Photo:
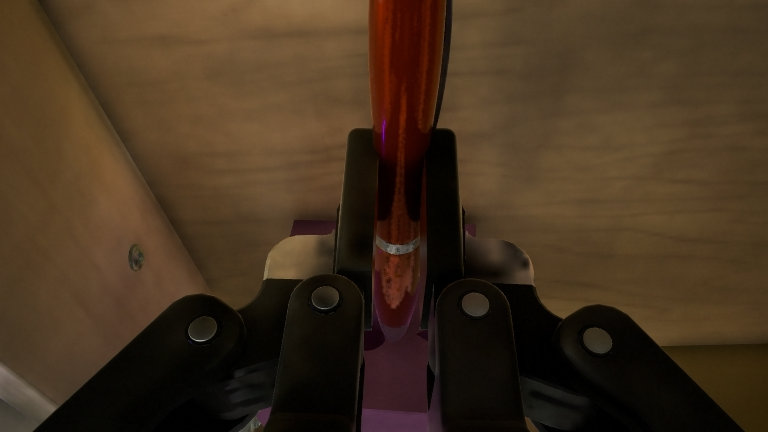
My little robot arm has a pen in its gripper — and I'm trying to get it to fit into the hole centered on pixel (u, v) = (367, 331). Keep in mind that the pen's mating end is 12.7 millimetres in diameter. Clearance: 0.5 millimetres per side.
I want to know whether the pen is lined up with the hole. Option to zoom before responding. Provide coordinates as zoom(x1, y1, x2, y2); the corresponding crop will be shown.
zoom(290, 270, 450, 430)
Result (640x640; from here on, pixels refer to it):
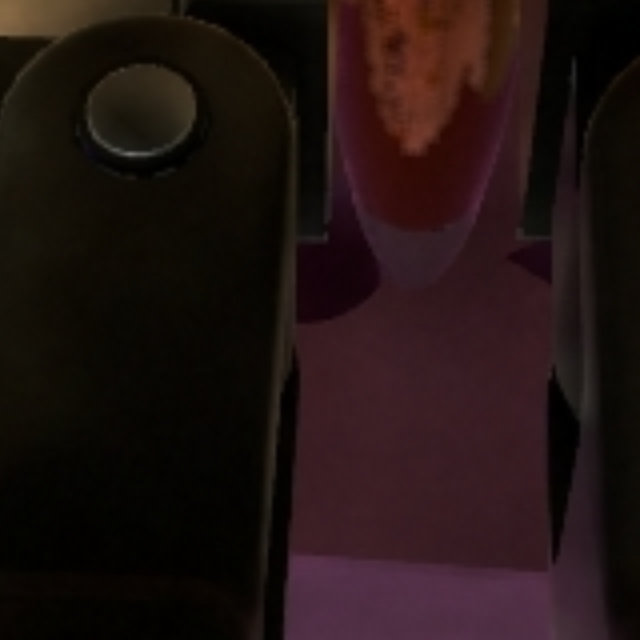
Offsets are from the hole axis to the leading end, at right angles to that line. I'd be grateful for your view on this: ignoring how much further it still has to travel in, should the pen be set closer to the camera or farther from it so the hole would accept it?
farther
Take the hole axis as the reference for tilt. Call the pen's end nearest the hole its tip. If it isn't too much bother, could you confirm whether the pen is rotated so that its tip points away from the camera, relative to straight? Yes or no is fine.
Yes
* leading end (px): [413, 268]
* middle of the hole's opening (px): [309, 246]
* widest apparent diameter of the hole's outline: 170 px
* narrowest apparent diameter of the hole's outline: 148 px
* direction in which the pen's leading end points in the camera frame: [-0.01, 0.62, 0.78]
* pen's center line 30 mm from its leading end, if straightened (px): [374, 57]
